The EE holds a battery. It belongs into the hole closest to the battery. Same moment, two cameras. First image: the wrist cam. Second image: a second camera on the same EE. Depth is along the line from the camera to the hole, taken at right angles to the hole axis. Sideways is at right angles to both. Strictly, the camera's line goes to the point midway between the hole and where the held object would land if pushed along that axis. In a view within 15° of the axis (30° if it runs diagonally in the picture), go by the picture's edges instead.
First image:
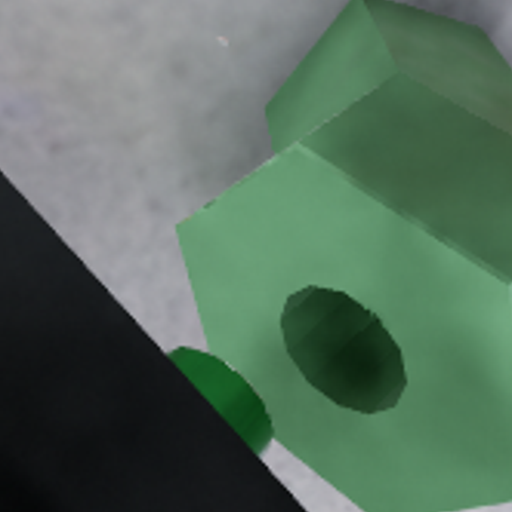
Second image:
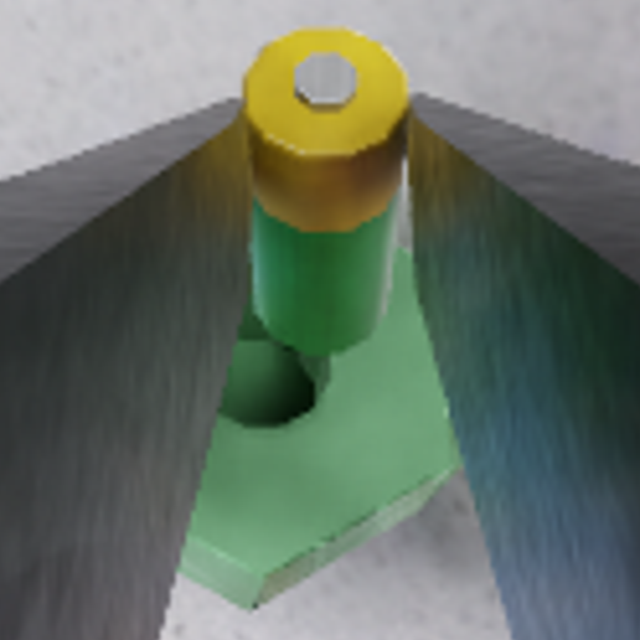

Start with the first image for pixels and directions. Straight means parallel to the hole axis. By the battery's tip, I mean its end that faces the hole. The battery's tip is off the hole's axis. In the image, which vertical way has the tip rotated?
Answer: Up
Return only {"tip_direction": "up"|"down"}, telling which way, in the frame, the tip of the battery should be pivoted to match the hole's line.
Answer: {"tip_direction": "down"}
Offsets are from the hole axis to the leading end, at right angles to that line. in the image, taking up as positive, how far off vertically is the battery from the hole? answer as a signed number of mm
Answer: +6.2 mm
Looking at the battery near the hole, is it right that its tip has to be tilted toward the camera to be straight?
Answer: No
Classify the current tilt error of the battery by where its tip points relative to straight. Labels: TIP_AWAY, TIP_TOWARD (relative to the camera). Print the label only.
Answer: TIP_TOWARD
